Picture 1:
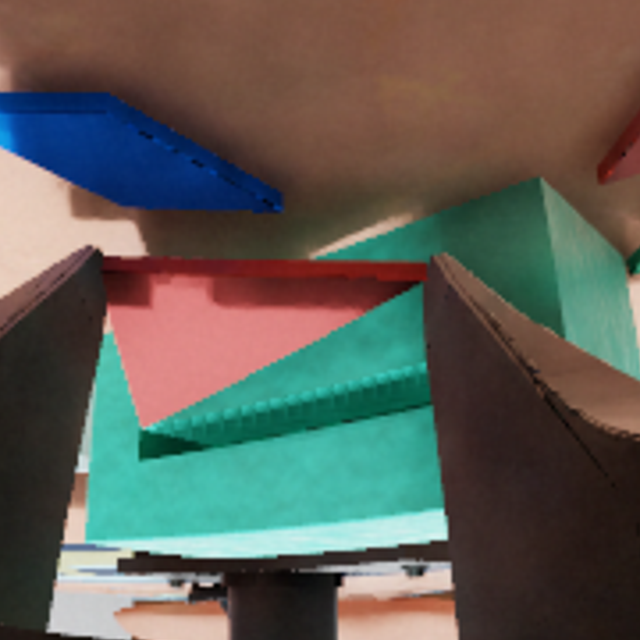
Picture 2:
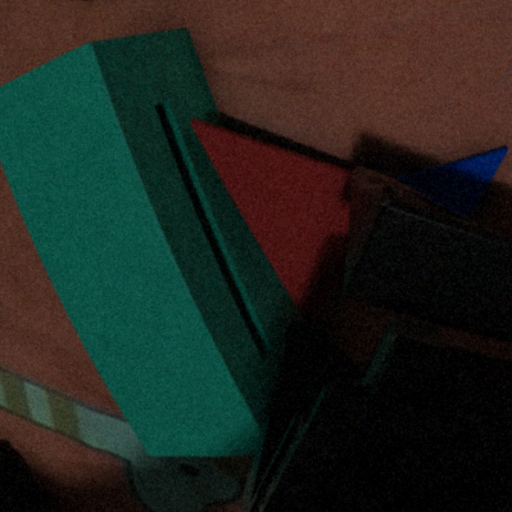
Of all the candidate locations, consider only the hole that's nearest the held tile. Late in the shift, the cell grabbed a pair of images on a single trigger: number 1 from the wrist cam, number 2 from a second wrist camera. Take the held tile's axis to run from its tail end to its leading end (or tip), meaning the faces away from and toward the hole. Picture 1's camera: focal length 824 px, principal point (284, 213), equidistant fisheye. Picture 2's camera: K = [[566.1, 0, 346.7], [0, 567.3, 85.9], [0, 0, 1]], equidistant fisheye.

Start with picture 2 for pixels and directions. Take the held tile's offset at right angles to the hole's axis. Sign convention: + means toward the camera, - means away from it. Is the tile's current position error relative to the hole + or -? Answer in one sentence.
The error is -.
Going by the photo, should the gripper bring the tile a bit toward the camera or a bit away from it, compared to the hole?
A bit toward the camera, 11.7 mm.
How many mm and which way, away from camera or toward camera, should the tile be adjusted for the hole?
11.7 mm toward the camera.
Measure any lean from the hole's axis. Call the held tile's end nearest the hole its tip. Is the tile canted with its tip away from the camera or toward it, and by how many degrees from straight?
Tip toward the camera, 9°
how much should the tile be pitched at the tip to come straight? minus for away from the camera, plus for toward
-9°
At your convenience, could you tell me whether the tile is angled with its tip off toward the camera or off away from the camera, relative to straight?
Toward
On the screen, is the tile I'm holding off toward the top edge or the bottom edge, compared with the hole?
bottom
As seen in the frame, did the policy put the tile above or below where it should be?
Below
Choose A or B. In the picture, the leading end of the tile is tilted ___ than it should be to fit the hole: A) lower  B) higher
A
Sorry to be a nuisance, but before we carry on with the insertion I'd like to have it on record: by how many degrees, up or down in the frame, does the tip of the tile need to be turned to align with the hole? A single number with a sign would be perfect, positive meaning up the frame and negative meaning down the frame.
+9°
